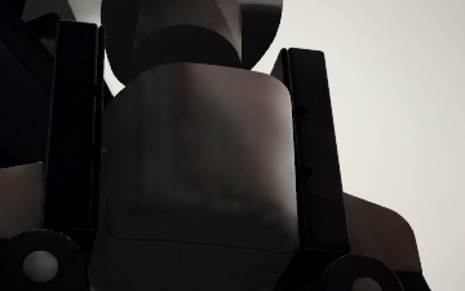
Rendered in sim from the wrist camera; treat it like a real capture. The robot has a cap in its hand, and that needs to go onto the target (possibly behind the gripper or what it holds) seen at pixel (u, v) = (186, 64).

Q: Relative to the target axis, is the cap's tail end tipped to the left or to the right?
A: right
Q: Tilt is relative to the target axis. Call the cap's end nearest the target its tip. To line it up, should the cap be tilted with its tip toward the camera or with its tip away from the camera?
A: Tilt it 10.5° with its tip away from the camera.
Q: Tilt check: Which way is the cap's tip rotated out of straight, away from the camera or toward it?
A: The tip is rotated 10.5° toward the camera.
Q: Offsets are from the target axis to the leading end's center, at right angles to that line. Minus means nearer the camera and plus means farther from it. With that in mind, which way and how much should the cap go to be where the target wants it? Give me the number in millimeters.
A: -2.7 mm
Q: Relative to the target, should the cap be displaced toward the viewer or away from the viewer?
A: Toward the viewer
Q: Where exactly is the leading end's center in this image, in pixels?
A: (187, 141)
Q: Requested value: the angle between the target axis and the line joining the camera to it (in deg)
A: 46.3
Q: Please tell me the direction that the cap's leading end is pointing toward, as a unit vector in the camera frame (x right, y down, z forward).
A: [0.00, -0.88, 0.48]
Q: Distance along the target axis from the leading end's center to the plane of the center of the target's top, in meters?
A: 0.0141 m
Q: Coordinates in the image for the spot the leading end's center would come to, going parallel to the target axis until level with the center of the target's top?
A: (192, 76)
